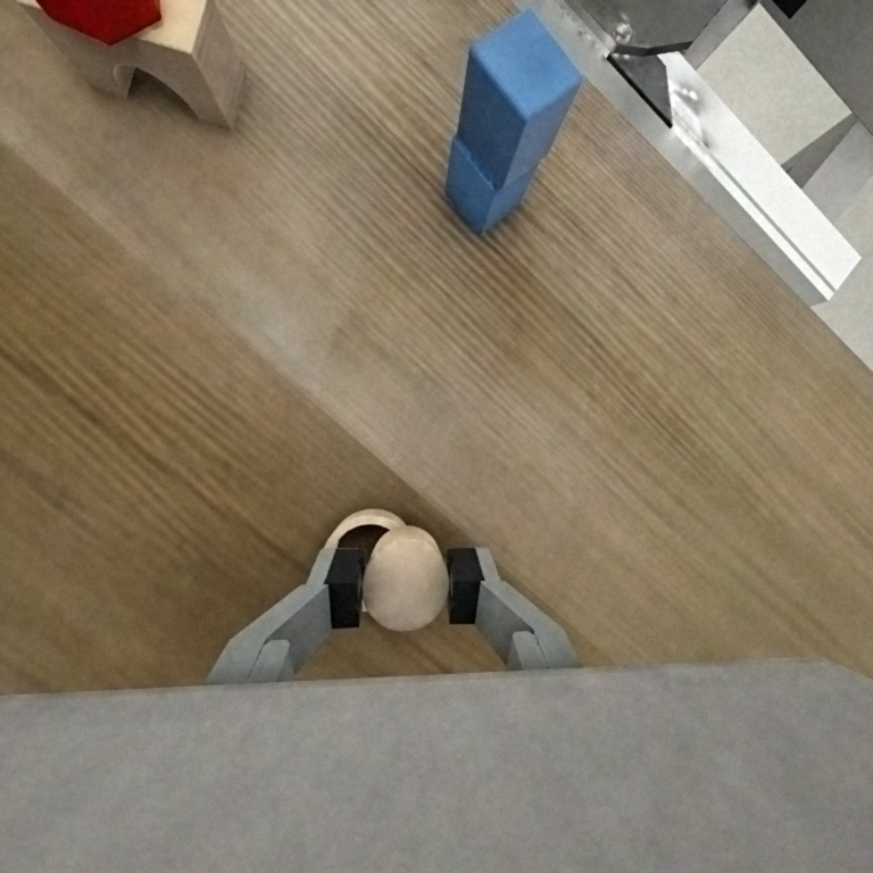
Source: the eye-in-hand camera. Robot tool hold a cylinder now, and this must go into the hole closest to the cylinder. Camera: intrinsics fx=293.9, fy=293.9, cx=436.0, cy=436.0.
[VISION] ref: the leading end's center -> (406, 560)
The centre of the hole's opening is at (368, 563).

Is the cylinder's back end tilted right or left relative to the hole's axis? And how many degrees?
1° left
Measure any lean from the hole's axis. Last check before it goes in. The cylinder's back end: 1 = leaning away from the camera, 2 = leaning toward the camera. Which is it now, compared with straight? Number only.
2
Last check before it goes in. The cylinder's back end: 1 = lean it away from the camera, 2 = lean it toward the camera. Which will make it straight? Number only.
1
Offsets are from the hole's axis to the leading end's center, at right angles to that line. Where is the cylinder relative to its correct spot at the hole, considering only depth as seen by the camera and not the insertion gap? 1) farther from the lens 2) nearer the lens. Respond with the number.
2
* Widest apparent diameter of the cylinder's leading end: 72 px
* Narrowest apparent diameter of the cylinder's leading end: 68 px
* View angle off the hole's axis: 22°
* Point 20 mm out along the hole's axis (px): (361, 585)
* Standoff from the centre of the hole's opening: 2.3 mm
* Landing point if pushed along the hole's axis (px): (406, 558)
